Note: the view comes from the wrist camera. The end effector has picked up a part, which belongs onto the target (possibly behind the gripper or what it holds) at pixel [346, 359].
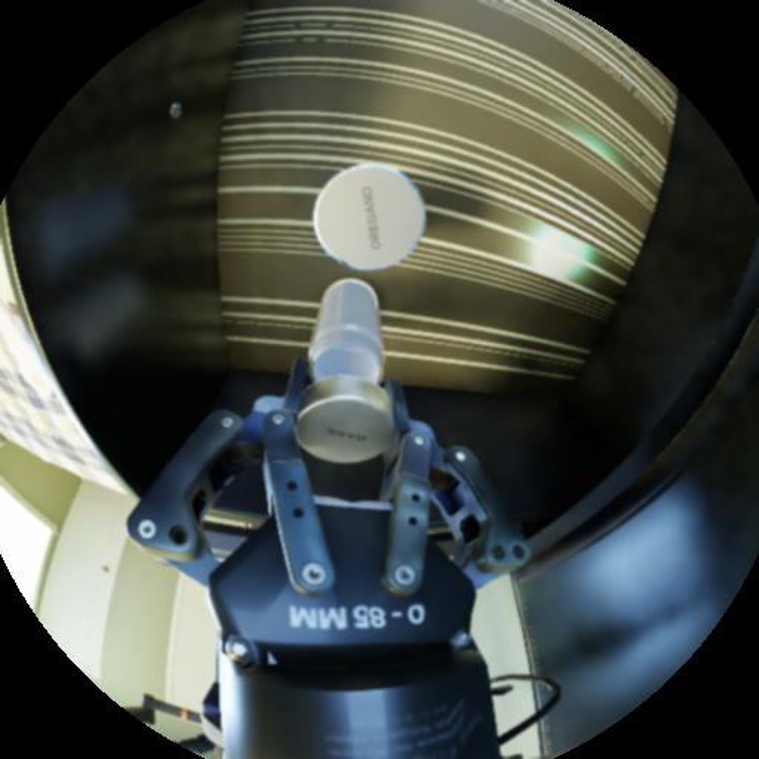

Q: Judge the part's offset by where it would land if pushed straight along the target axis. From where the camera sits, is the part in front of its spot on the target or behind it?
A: behind
